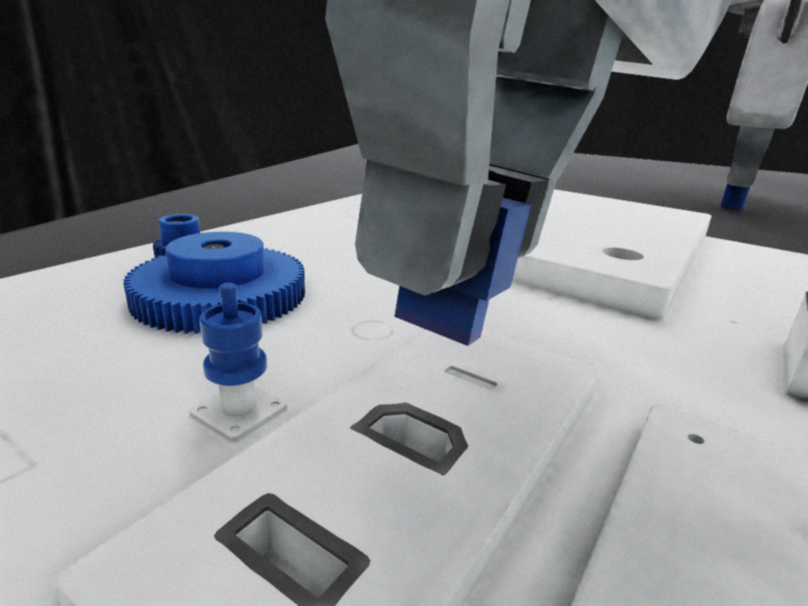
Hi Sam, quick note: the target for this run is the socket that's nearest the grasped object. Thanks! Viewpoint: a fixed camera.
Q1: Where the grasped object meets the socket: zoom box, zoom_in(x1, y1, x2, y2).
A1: zoom_in(260, 260, 550, 550)
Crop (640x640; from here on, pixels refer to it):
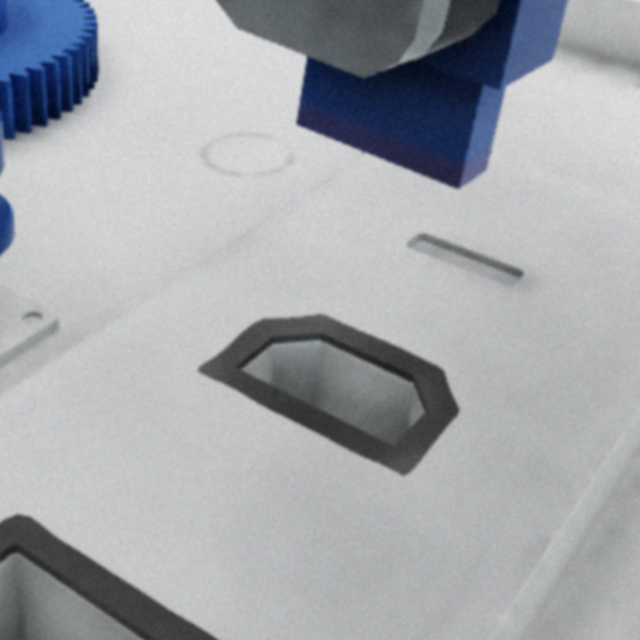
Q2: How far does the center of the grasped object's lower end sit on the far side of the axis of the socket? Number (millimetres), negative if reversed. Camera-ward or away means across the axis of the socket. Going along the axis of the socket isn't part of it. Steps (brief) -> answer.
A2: Lower end at (394, 144), socket at (339, 378)
Gap along the axis ≈ 25.1 mm
Pushed straight in, it lands at (376, 366)
Its miss has a component of 15.3 px away from the camera
Scale that way ≈ 6.4 px/mm
Offset = 15.3 / 6.4 = 2.4 mm
=> +2.4
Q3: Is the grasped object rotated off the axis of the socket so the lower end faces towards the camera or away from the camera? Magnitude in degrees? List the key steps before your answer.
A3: If it were straight, the grasped object would be seen about 63° from end-on
It's seen about 67° from end-on
Its top leans 67 - 63 = 4° away from the camera, so its lower end points towards the camera
=> 4° towards
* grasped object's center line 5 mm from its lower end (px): (405, 93)
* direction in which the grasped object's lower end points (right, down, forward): [-0.16, 0.92, 0.35]
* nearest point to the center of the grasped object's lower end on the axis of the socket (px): (354, 153)
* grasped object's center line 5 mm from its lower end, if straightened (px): (399, 94)
